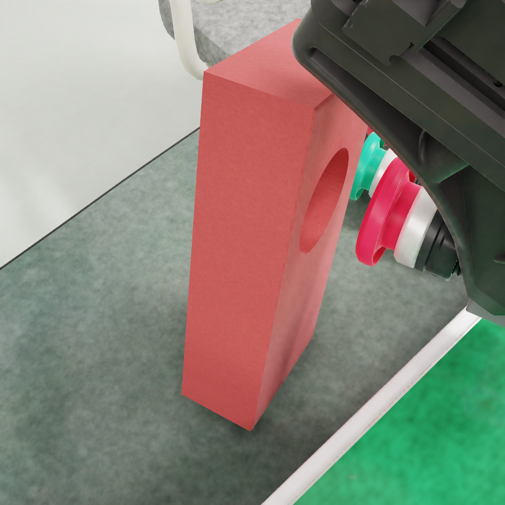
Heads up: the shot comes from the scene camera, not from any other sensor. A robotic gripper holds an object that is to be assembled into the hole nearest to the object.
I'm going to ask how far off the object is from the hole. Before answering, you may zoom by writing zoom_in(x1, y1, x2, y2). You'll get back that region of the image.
zoom_in(240, 70, 490, 320)
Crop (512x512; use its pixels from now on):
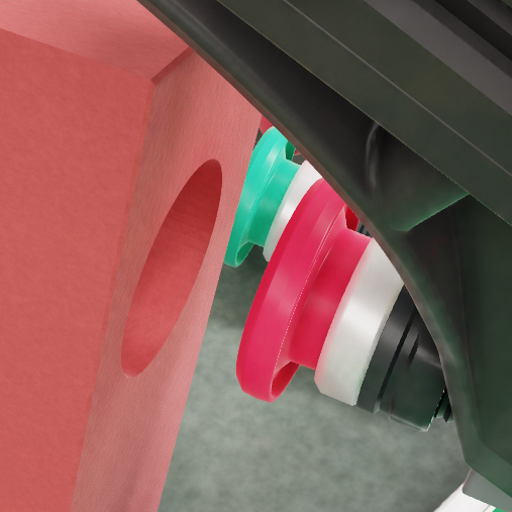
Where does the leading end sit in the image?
(272, 277)
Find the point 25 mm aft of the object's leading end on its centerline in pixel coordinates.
(418, 333)
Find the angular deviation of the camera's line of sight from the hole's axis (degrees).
77°
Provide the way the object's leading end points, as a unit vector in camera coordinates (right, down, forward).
[-0.87, -0.39, 0.31]
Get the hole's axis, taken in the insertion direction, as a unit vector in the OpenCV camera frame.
[-0.87, -0.38, 0.30]
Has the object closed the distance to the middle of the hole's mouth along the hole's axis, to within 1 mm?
no
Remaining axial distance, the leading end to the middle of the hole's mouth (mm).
16.8 mm
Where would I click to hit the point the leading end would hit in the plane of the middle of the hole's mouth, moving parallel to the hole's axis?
(180, 241)
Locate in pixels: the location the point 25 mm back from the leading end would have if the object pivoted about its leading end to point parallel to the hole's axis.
(418, 333)
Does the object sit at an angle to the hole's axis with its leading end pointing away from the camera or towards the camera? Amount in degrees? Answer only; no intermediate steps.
away, 1°
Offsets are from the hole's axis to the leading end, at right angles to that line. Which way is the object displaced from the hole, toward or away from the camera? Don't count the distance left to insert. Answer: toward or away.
toward
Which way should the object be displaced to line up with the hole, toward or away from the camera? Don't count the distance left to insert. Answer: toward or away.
away
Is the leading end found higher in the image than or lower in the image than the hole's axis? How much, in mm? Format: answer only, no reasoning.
higher, 4.9 mm
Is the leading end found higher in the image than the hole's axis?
yes
